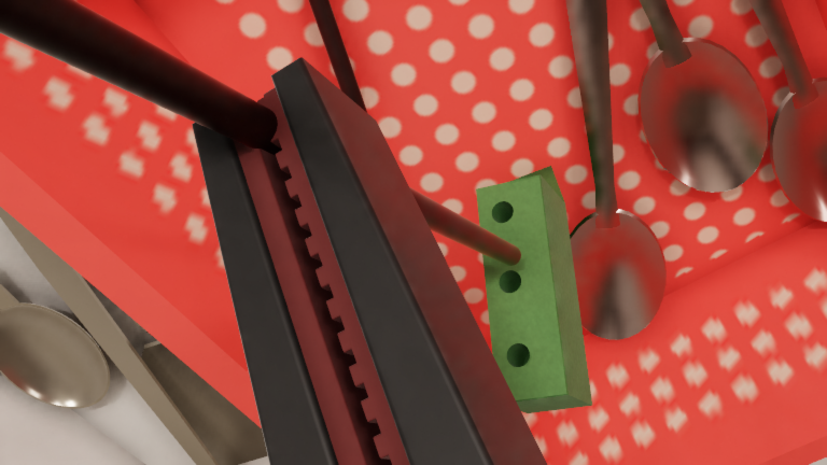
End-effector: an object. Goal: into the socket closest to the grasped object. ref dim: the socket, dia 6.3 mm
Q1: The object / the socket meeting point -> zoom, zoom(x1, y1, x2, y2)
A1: zoom(470, 220, 580, 330)
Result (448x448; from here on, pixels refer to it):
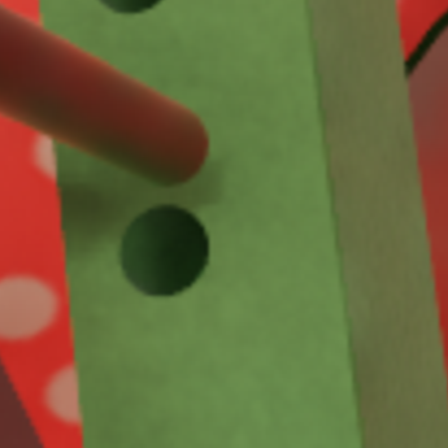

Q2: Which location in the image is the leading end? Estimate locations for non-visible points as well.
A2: [168, 145]

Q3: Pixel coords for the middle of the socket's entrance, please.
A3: [164, 251]

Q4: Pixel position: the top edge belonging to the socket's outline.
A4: [162, 205]

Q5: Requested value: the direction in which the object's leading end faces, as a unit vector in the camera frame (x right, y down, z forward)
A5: [0.35, 0.15, 0.93]

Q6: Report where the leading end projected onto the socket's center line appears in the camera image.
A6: [97, 203]

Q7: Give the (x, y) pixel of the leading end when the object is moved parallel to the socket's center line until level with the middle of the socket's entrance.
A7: [231, 196]

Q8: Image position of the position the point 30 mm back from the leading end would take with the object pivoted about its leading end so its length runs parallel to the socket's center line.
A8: [3, 13]

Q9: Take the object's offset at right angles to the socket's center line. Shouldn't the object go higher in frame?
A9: No

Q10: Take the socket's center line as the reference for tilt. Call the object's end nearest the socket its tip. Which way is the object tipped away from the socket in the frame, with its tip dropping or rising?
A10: rising

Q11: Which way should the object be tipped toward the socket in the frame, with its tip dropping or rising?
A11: dropping

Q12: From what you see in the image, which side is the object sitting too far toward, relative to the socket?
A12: The right

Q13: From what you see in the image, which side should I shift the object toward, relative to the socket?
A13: The left

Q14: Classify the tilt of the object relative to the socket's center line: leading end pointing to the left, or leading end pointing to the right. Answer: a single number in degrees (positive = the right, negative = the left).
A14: -3
